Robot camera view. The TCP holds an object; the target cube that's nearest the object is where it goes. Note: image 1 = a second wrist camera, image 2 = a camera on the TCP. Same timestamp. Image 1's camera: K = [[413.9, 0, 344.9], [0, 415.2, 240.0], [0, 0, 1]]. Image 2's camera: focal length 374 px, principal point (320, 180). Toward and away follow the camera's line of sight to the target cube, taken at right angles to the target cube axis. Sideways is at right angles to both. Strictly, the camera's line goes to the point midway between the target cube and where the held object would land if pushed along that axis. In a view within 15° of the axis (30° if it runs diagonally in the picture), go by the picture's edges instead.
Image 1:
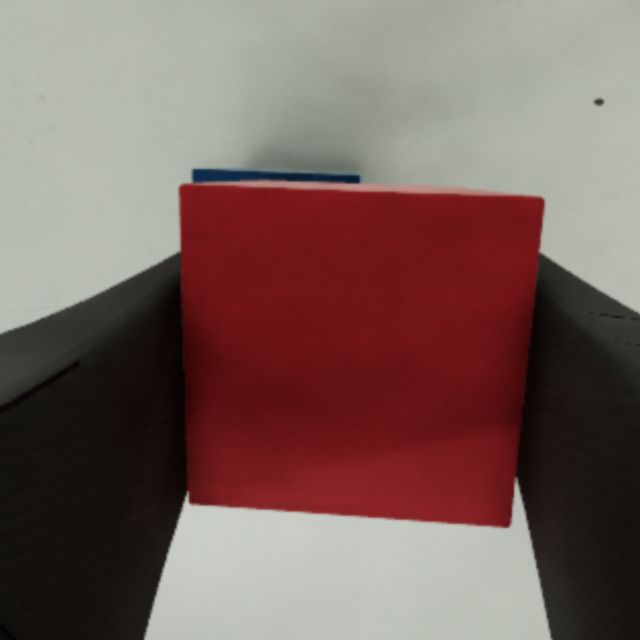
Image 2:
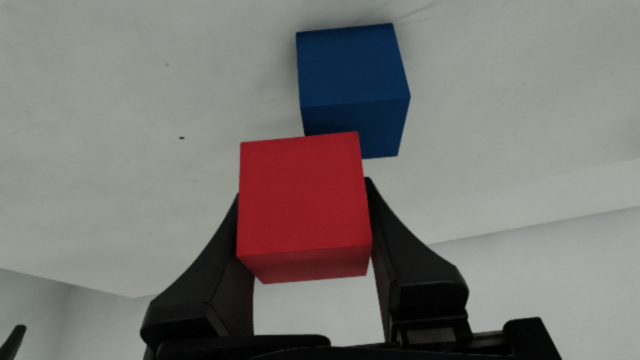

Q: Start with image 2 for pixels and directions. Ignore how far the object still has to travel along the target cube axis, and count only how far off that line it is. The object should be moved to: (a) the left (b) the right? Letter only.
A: b

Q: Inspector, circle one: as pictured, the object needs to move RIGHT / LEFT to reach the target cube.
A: Right

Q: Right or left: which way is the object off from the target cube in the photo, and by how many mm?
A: Left, 25.9 mm

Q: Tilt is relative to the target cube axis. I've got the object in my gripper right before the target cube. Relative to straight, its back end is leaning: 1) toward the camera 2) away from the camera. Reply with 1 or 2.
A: 2

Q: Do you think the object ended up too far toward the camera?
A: Yes

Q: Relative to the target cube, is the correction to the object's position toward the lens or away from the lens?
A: Away from the lens

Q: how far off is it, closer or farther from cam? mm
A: closer, 2.2 mm
